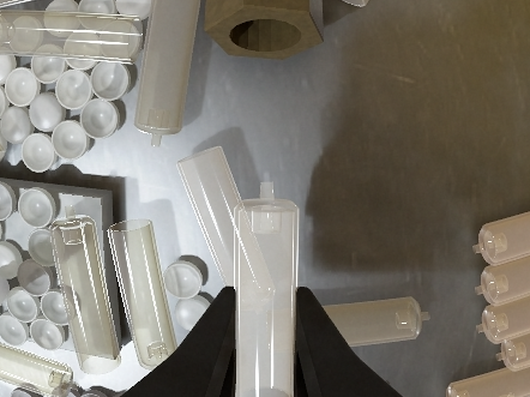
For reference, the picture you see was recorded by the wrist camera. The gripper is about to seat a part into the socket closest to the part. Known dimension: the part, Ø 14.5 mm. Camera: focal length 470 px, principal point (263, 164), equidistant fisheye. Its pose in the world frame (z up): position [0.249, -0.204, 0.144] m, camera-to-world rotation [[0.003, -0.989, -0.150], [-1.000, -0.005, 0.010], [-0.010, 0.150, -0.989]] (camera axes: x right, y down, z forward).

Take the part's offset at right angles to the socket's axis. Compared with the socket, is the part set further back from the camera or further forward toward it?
Further back
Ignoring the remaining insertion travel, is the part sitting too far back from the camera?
Yes.
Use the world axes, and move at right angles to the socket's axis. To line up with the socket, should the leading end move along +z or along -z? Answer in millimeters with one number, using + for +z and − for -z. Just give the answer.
+2.9
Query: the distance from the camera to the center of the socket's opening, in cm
11.1 cm
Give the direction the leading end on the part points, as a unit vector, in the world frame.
[0.99, 0.00, -0.11]
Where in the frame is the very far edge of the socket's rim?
(265, 51)
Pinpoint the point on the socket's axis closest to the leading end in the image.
(264, 179)
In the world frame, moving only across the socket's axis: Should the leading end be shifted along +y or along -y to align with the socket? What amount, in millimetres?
+y, 0.5 mm
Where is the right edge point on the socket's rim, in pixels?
(301, 36)
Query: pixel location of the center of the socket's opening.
(265, 36)
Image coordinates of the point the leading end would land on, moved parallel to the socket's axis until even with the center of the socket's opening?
(267, 42)
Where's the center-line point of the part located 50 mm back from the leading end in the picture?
(264, 386)
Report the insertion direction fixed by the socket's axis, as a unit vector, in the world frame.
[0.94, 0.00, -0.35]
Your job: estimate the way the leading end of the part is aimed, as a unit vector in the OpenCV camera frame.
[0.01, -1.00, -0.04]
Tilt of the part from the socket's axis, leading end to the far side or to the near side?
near side
